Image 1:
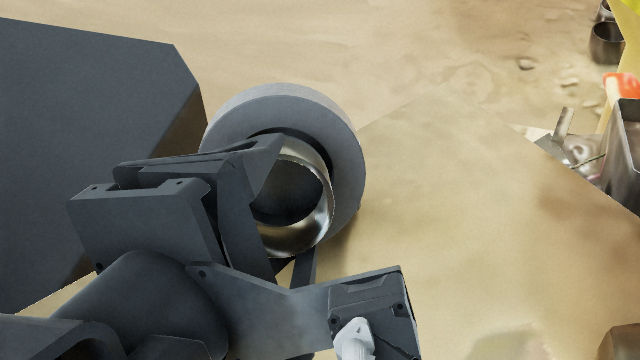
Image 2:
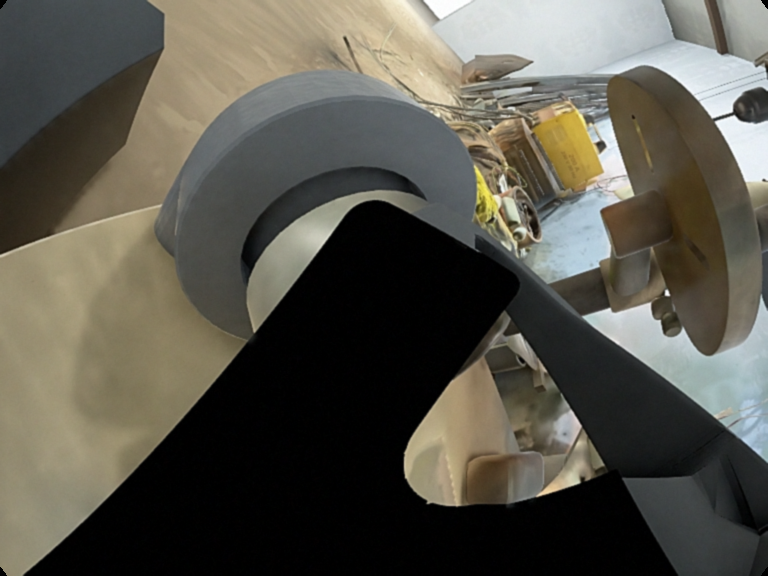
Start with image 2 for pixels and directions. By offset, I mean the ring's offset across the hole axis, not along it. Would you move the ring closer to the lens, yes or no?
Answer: No

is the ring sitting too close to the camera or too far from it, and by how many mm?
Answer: too close to the camera, 2.5 mm

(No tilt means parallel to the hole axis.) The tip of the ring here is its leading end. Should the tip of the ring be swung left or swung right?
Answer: It should be swung right.

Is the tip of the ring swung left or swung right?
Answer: It's swung left.

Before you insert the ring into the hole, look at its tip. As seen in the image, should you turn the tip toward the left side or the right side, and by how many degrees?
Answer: The right side, 2 degrees
